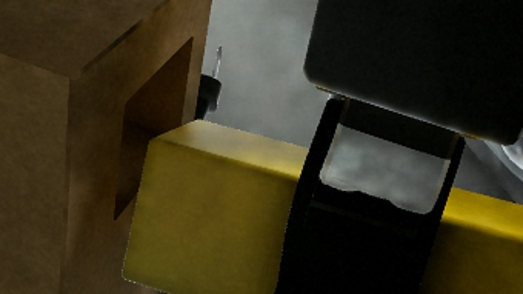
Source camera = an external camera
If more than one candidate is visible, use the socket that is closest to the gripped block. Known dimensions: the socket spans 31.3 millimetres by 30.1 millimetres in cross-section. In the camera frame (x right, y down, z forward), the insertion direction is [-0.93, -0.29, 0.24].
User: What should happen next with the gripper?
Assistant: Tilt the gripped block's back end 5° toward the bottom of the picture, pivoting on its leading end. Twist it 25° anticlockwise, as seen from its back end. Move the gripped block 12.2 mm toward the top of the picture and 4.1 mm away from the viewer. Then slide it straight in.

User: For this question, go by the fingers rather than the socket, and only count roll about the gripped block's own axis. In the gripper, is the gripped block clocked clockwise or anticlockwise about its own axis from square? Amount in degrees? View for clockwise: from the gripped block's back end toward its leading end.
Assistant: Clockwise, 6°
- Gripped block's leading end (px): [161, 191]
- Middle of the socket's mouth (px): [155, 124]
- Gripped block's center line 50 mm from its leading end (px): [408, 264]
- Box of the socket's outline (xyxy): [113, 34, 194, 223]
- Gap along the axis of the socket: 7.7 mm
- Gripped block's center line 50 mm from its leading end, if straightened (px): [402, 286]
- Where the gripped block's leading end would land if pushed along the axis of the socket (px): [127, 177]
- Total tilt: 5°
